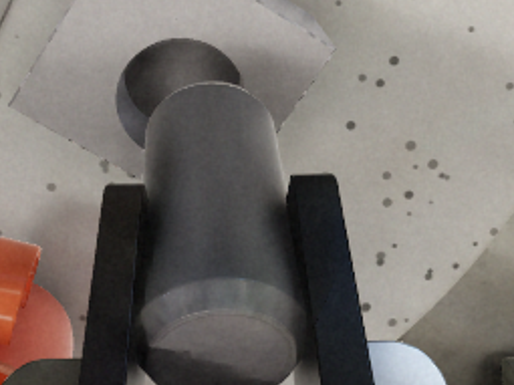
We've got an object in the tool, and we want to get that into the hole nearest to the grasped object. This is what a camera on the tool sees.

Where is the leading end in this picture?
(209,124)
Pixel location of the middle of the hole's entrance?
(180,100)
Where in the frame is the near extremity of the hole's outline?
(180,37)
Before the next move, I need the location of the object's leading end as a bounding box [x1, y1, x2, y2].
[153, 78, 265, 167]
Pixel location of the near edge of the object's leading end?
(210,78)
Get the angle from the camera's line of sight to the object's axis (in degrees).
39°
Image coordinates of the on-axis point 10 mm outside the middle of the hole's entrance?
(179,117)
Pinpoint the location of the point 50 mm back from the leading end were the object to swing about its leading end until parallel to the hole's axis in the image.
(217,262)
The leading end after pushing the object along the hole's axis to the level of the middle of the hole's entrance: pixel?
(208,107)
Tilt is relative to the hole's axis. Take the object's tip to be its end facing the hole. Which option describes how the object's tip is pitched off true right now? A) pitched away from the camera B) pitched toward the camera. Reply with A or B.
B
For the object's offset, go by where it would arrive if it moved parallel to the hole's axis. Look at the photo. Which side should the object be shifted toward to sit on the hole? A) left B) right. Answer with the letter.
A
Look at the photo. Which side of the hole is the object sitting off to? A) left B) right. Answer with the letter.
B
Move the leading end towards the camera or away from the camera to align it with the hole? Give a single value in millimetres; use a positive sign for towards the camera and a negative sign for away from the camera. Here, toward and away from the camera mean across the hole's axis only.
1.7
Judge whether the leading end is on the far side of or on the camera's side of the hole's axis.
Far side
